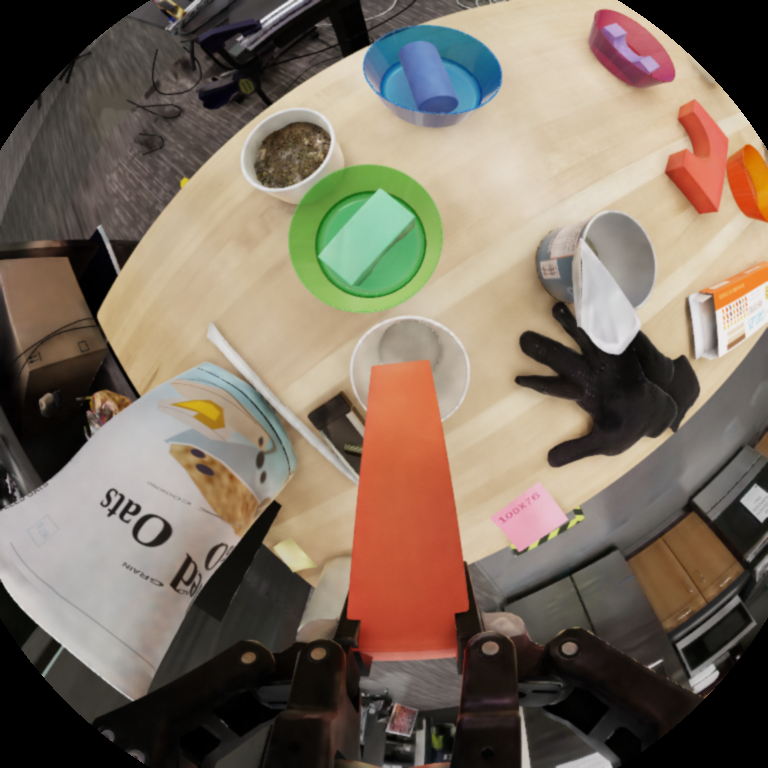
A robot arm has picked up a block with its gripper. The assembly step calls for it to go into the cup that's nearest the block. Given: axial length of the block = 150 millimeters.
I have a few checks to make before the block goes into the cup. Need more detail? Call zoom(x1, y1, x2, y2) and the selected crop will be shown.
zoom(190, 220, 580, 610)
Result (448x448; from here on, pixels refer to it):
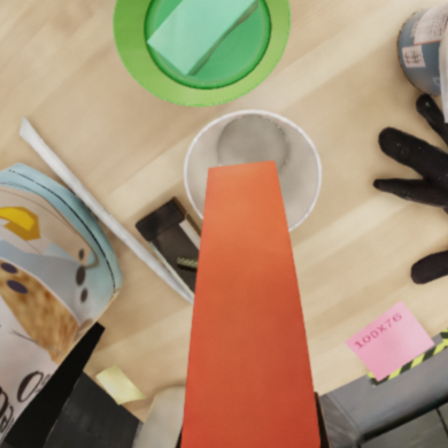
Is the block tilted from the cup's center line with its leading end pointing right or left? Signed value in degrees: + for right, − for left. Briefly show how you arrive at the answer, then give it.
Leading end at [245, 191]
50 mm back along its center line: [248, 256]
If it were straight, that would be at [242, 228]
The difference has a component of 6.6 px right
At about 2.34 px/mm, that's 6.6 / 2.34 = 2.8 mm
Its tail end leans asin(2.8 / 50) = 3° that way, so its leading end points left
So: -3
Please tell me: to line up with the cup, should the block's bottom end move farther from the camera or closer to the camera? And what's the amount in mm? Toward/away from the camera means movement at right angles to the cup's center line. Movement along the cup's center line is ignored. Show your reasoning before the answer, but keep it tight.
Leading end at [245, 191], cup at [252, 179]
Gap along the axis ≈ 5.8 mm
Pushed straight in, it lands at [245, 188]
Its miss has a component of 9.5 px farther from the camera
Scale that way ≈ 1.7 px/mm
Offset = 9.5 / 1.7 = 5.6 mm
So: closer, 5.6 mm
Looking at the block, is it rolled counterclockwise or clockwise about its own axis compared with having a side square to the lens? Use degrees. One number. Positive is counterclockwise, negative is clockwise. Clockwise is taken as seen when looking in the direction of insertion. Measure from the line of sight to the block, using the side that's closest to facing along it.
4
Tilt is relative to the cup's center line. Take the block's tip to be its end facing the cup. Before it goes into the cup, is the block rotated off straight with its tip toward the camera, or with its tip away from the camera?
It's rotated with its tip toward the camera.
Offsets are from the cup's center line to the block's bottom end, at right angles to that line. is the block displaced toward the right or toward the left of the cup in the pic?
toward the left
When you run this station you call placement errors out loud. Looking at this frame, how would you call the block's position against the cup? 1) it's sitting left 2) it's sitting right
1
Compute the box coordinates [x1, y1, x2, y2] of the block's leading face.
[208, 159, 279, 221]
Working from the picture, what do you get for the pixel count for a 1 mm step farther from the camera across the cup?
1.7
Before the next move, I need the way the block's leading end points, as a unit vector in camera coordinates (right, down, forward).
[0.02, -0.56, 0.83]
